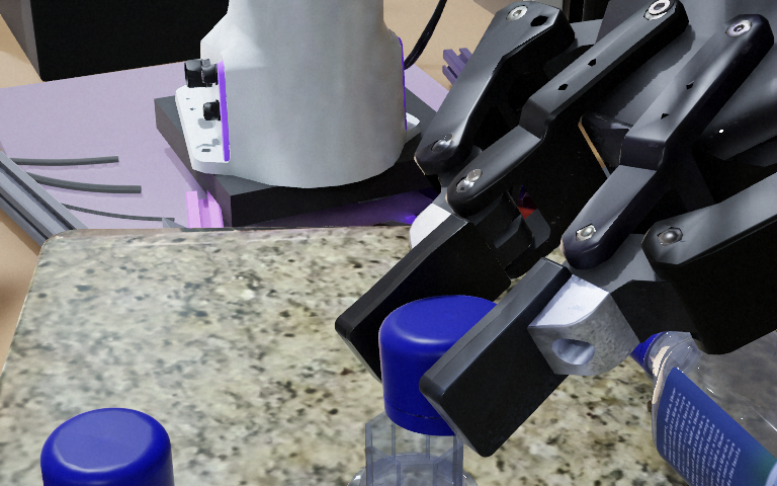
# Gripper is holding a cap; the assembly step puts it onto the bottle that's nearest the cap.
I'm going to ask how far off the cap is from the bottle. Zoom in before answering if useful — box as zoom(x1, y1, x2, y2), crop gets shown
zoom(290, 176, 600, 486)
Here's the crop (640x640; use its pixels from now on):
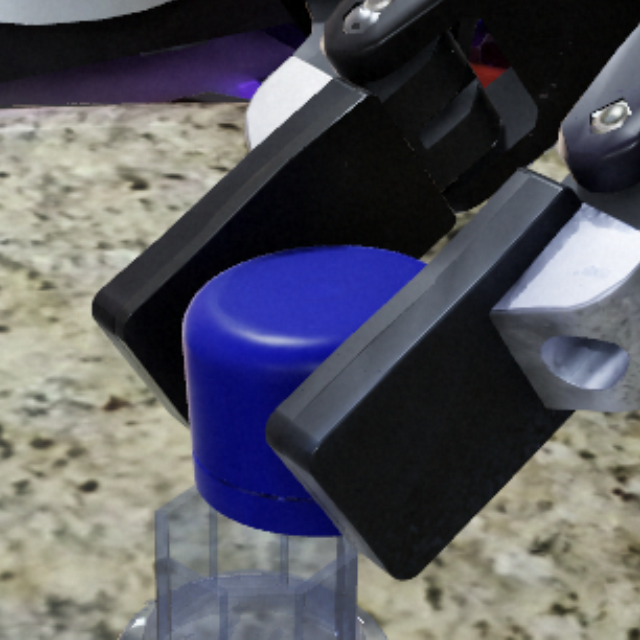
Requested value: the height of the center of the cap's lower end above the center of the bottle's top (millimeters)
17.7 mm
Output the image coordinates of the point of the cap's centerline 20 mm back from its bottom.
(322, 295)
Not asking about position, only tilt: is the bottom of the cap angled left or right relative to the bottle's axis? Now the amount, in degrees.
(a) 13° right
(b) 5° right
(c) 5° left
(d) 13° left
b
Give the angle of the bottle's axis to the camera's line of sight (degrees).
53°
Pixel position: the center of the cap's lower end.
(333, 469)
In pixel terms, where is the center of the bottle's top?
(255, 531)
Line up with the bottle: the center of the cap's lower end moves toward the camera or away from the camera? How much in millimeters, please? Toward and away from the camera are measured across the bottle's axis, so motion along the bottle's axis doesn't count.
Away, 12.2 mm
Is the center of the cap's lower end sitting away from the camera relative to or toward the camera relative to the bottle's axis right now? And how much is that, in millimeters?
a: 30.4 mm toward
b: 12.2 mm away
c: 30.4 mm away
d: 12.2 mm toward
d
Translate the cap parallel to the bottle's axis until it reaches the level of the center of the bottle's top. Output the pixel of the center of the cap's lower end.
(328, 603)
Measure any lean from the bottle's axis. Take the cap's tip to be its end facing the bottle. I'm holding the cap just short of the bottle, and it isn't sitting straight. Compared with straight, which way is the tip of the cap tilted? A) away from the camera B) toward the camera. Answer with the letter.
B
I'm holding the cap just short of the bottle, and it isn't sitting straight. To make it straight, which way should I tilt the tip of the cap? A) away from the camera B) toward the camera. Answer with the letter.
A
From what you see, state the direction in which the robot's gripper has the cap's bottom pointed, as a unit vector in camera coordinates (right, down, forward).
[0.08, 0.93, 0.35]
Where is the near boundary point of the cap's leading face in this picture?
(331, 538)
